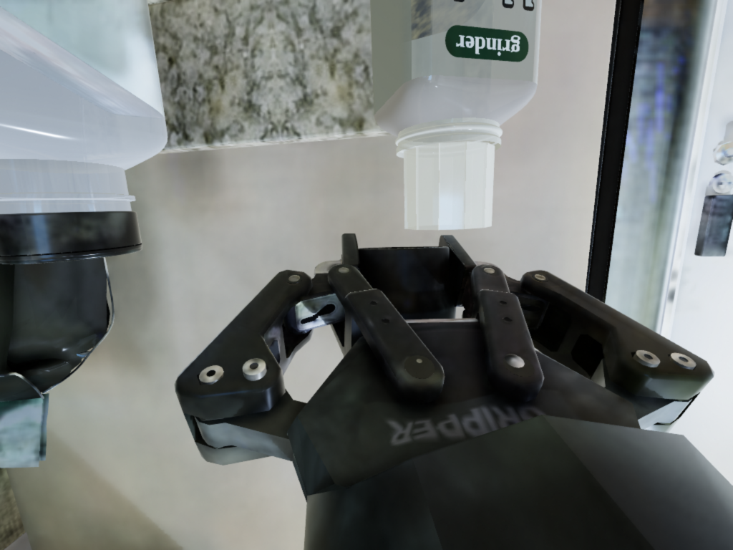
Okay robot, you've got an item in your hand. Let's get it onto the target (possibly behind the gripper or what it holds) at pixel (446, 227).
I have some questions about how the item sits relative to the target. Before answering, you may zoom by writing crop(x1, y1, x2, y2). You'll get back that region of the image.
crop(250, 110, 580, 440)
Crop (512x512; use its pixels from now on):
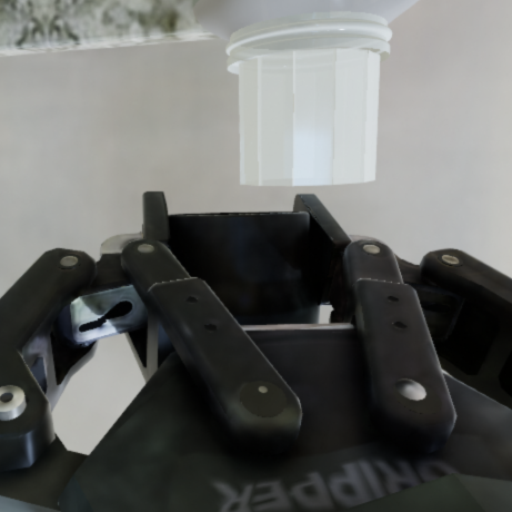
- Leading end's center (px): [233, 213]
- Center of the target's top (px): [304, 181]
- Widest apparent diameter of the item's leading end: 150 px
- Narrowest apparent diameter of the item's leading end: 3 px
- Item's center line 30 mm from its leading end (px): [234, 305]
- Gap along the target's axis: 9 mm
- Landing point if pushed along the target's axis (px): [232, 184]
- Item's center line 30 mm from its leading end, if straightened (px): [234, 303]
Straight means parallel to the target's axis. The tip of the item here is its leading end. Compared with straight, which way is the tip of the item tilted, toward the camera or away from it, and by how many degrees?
Away from the camera, 6°
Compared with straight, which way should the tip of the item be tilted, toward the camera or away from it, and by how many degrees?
Toward the camera, 6°
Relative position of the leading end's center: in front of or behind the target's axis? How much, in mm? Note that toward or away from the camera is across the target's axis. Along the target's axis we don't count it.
Unclear from this view: probably between 8 mm in front and 9 mm behind. A closer look or another angle would help.
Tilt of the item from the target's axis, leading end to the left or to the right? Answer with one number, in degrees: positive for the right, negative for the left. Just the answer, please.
-1
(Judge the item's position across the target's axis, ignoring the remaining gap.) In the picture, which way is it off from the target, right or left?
left
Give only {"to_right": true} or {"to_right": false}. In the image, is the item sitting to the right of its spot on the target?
{"to_right": false}
